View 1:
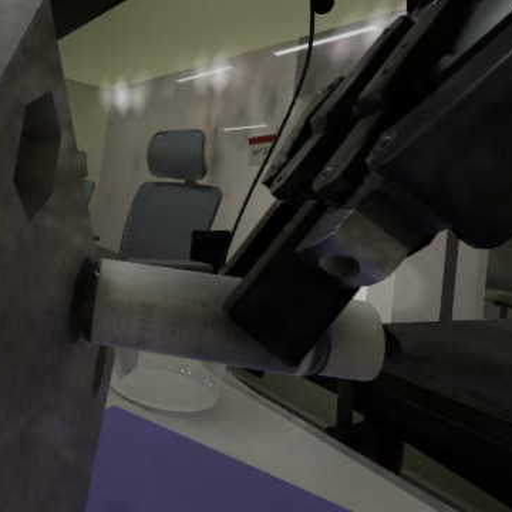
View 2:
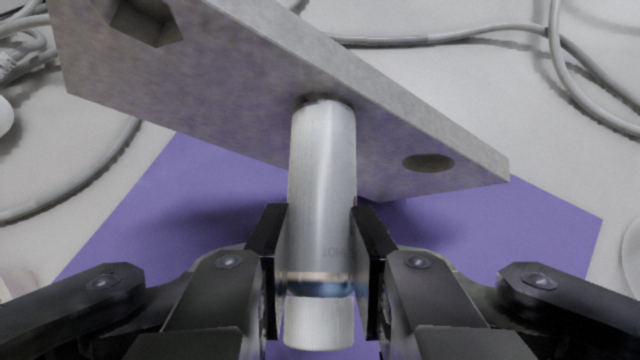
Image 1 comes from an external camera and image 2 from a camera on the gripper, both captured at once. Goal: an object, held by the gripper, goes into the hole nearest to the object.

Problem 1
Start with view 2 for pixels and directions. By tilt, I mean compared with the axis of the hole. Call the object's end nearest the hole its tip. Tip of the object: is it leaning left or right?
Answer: Left.
